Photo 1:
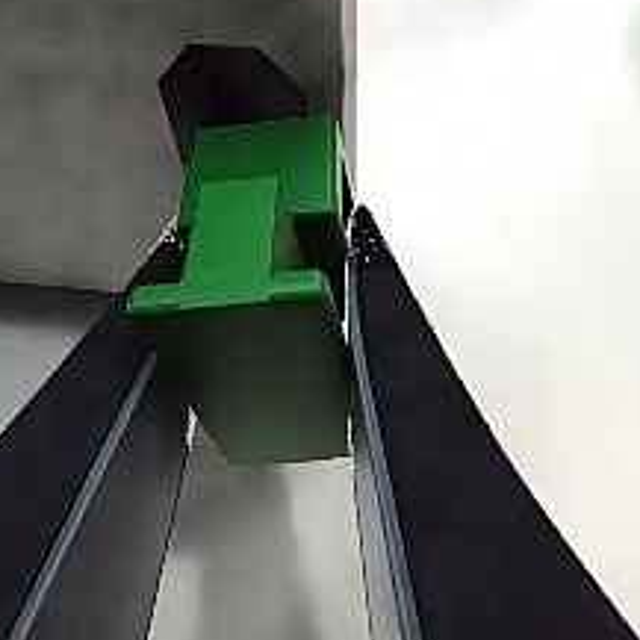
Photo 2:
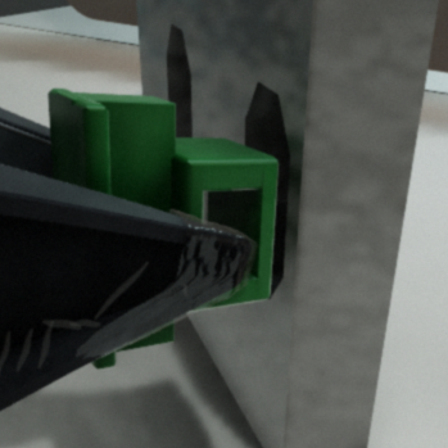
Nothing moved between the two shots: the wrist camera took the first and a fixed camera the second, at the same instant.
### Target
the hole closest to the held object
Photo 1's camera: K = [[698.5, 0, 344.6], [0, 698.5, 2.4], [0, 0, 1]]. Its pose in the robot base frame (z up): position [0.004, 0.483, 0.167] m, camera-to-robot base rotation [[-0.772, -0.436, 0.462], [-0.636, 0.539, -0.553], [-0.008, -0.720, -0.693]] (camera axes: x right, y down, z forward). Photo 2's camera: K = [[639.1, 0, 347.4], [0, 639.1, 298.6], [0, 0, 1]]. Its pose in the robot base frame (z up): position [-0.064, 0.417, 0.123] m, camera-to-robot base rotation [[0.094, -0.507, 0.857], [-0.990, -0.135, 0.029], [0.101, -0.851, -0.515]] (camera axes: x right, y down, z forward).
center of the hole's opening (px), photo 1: (240, 137)
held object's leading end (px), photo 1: (281, 174)
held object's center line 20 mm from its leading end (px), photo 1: (273, 290)
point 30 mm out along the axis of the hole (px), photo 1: (196, 316)
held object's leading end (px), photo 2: (249, 217)
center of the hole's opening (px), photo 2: (264, 197)
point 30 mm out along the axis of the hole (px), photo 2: (118, 212)
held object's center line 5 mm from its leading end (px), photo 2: (226, 219)
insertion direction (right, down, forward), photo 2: [0.87, -0.17, 0.45]
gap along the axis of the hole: 6.3 mm
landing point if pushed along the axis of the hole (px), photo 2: (278, 214)
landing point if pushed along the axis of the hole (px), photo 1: (287, 142)
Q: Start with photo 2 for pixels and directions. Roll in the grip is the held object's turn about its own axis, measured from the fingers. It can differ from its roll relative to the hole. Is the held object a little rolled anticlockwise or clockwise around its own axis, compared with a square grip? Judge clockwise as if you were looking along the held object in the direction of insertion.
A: anticlockwise
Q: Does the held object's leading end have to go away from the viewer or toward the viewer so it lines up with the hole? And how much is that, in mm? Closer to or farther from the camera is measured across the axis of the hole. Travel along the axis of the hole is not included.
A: away, 7.1 mm
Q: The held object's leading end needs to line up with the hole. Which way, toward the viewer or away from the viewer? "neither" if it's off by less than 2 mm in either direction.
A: away
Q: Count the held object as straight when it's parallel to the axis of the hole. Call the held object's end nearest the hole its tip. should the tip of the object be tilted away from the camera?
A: no
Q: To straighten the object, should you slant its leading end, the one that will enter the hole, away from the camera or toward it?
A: toward
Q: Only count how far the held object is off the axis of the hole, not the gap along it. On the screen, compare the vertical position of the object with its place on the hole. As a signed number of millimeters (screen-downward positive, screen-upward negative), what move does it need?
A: -3.8 mm
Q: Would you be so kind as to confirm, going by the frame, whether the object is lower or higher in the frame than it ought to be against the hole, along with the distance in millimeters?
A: Lower, 3.8 mm
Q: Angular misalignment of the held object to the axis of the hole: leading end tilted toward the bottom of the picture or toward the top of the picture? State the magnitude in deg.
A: down, 3 degrees
